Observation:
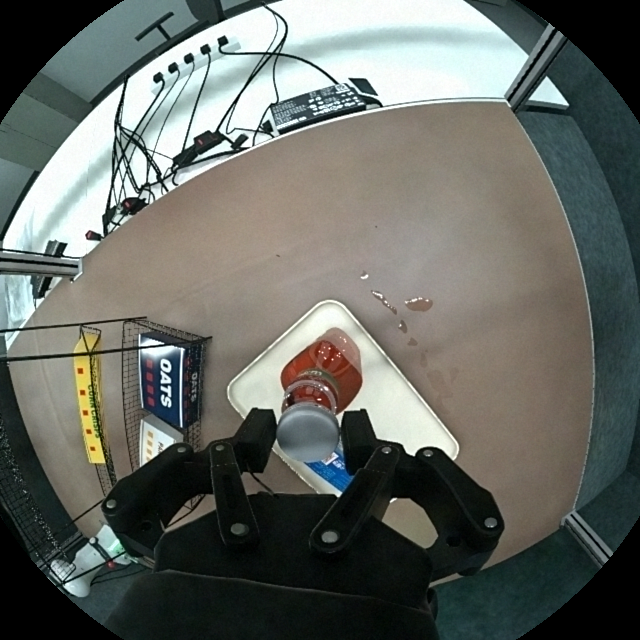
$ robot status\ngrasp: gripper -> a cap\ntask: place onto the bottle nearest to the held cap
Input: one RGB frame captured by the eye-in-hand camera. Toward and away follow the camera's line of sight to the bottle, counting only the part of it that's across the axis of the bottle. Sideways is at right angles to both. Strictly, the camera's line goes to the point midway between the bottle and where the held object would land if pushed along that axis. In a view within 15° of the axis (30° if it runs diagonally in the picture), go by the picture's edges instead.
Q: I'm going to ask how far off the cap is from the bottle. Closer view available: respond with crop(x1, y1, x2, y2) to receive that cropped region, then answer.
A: crop(250, 370, 360, 480)
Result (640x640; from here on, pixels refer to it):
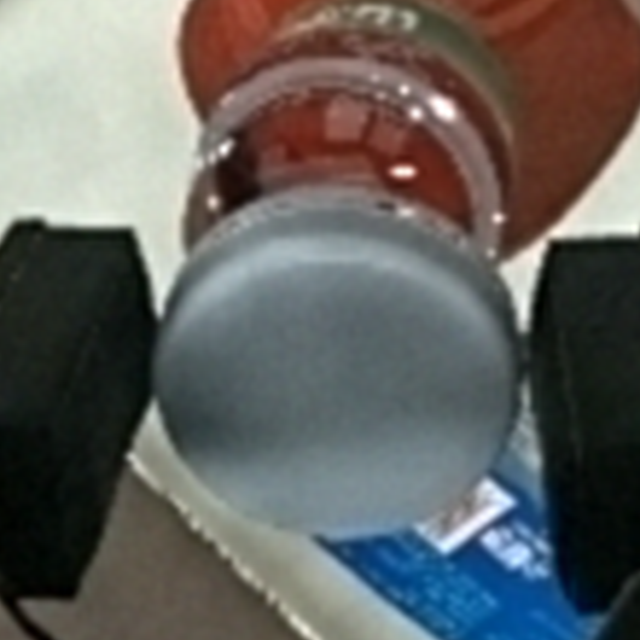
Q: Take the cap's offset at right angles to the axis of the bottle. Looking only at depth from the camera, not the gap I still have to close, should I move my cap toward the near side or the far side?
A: Toward the near side.
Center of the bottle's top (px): (322, 248)
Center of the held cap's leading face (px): (341, 347)
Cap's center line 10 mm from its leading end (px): (335, 393)
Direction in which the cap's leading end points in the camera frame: [0.02, -0.10, 1.00]
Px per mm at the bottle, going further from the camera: 7.3
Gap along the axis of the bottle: 17.0 mm
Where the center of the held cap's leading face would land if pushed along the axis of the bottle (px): (365, 285)
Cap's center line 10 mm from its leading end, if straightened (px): (324, 389)
